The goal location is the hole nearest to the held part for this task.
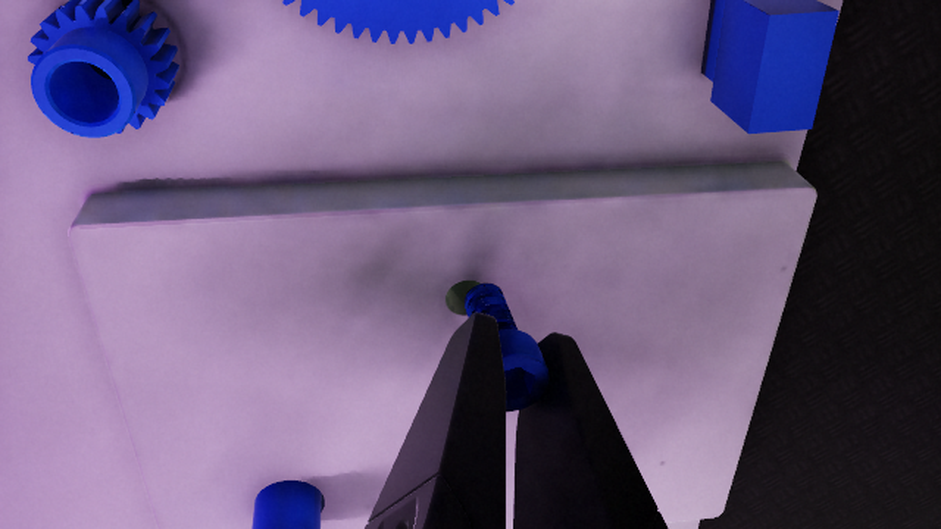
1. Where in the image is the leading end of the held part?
(483, 298)

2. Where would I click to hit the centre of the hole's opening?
(467, 298)

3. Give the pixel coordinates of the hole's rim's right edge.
(487, 293)

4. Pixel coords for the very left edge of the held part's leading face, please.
(463, 303)

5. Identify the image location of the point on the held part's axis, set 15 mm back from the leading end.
(497, 341)

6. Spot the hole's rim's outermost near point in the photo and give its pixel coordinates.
(462, 281)

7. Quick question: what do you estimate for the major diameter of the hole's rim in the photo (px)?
42

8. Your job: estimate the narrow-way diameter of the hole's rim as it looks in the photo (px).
34

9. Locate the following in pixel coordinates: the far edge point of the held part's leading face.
(487, 314)

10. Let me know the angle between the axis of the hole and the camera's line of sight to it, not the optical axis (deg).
36

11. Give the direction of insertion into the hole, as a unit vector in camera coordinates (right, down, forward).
[-0.14, -0.54, 0.83]

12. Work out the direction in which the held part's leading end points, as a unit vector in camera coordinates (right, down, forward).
[-0.16, -0.50, 0.85]

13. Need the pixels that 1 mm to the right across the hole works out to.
4.7

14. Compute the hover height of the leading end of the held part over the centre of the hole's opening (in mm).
5

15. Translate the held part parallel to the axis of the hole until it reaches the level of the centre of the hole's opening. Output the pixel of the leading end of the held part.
(479, 284)

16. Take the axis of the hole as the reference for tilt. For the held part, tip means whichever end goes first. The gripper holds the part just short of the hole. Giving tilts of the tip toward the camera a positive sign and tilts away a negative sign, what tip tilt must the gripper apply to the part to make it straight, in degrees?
+2°

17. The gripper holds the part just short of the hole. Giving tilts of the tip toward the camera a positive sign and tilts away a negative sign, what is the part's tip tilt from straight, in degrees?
-2°

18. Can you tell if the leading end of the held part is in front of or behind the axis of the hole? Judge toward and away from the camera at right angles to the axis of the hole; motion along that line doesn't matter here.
in front

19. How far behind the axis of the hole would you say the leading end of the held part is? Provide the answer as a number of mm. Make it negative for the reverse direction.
-3
